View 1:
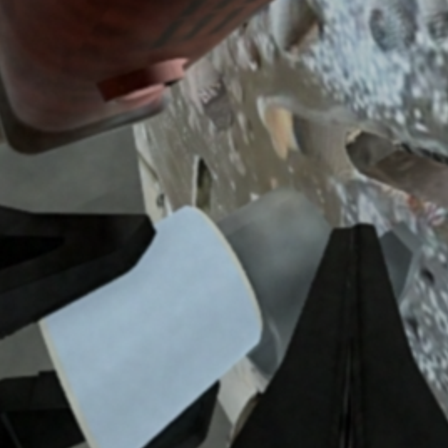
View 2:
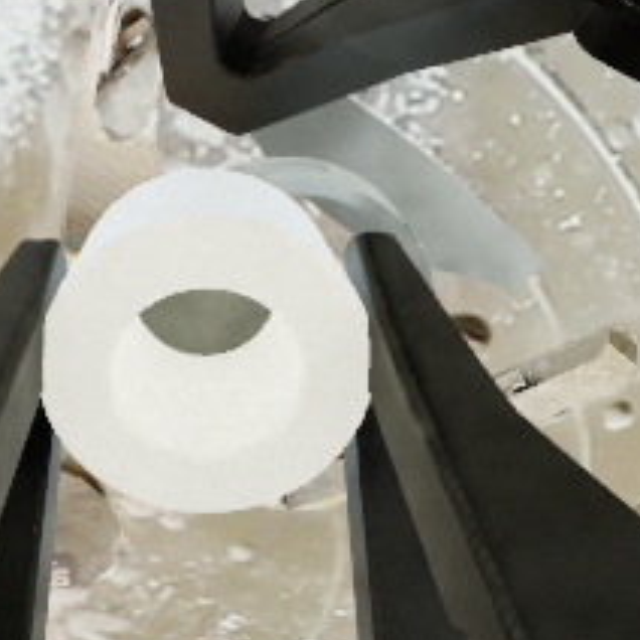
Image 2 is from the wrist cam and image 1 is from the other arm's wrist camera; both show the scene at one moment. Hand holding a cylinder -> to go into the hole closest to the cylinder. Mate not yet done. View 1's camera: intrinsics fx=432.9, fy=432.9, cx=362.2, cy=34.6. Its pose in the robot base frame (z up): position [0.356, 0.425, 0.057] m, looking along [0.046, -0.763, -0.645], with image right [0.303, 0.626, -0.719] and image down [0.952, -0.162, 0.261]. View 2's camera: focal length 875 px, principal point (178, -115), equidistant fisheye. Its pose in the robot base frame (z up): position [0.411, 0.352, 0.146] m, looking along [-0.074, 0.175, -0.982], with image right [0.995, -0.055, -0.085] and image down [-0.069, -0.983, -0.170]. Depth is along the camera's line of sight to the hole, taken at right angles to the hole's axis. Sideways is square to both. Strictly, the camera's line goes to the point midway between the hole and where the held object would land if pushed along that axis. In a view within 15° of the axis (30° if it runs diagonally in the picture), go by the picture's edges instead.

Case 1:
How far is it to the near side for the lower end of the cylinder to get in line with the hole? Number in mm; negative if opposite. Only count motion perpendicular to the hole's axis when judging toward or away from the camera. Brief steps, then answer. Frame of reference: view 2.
View 2: leading end at (204, 289), hole at (294, 315)
View 1: leading end at (224, 268), hole at (237, 304)
Let g be the gap along the axis, d the offset away from view 2's camera, and s the offset to the right in view 2
s ≈ -12.3 mm
In view 2 it looks -5.3 mm out along the axis: 0.32 g + 0.94 d + 0.15 s = -5.3
In view 1 it looks -0.7 mm out along the axis: 0.97 g + 0.19 d + 0.12 s = -0.7
Solving: g = 1.6 mm, d = -4.2 mm
Final answer: -4.2

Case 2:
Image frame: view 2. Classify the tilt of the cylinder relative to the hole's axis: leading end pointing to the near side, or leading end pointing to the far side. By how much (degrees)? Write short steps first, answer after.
Leading end at (204, 289)
30 mm back along its center line: (206, 369)
If it were straight, that would be at (188, 368)
The difference has a component of 0.6 px to the far side
At about 8.62 px/mm, that's 0.6 / 8.62 = 0.1 mm
Its back end leans asin(0.1 / 30) = 0° that way
Final answer: 0°

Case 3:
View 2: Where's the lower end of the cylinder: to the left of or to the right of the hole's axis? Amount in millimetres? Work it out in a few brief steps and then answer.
Leading end at (204, 289), hole at (294, 315)
Gap along the axis ≈ 1.6 mm
Pushed straight in, it lands at (205, 285)
Its miss has a component of 89.4 px left
Scale that way ≈ 7.3 px/mm
Offset = 89.4 / 7.3 = 12.2 mm
Final answer: Left, 12.2 mm

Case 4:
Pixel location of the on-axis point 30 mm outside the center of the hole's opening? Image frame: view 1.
(104, 401)

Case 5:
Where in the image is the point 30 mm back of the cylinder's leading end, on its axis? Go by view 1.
(82, 372)

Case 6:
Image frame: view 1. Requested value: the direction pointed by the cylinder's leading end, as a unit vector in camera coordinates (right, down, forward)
[0.70, -0.32, 0.64]

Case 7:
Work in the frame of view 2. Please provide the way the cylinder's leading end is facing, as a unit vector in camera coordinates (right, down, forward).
[0.02, 0.17, 0.99]

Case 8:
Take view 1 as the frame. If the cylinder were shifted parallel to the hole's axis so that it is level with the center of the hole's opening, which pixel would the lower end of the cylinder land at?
(230, 264)

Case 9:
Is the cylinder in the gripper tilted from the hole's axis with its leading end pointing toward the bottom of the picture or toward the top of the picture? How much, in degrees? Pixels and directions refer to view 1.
Up, 3°

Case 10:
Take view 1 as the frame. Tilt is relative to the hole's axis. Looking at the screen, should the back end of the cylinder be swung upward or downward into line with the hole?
upward
